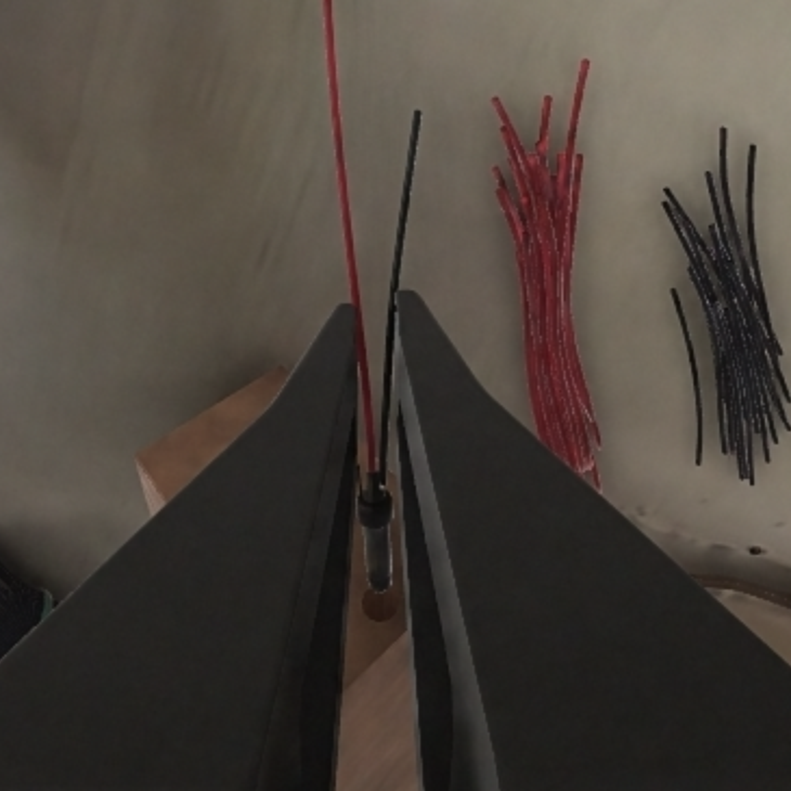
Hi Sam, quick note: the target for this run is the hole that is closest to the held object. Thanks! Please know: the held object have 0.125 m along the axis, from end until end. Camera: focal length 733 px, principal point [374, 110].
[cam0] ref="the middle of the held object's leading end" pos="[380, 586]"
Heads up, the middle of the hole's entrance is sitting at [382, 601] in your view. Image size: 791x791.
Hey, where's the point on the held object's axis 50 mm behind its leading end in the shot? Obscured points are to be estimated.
[362, 270]
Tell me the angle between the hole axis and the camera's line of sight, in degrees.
31°
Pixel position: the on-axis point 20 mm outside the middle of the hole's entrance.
[375, 526]
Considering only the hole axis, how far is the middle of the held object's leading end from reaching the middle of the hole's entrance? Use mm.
18.7 mm
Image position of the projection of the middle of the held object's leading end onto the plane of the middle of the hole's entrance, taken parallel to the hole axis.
[386, 658]
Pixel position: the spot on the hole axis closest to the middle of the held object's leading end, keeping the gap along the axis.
[376, 531]
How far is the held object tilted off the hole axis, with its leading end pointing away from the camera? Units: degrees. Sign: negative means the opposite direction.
-19
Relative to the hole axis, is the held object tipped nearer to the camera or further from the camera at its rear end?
Further
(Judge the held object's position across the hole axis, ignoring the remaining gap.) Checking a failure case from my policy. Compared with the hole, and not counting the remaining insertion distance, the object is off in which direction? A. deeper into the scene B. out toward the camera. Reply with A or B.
B
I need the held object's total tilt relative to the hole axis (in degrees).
19°
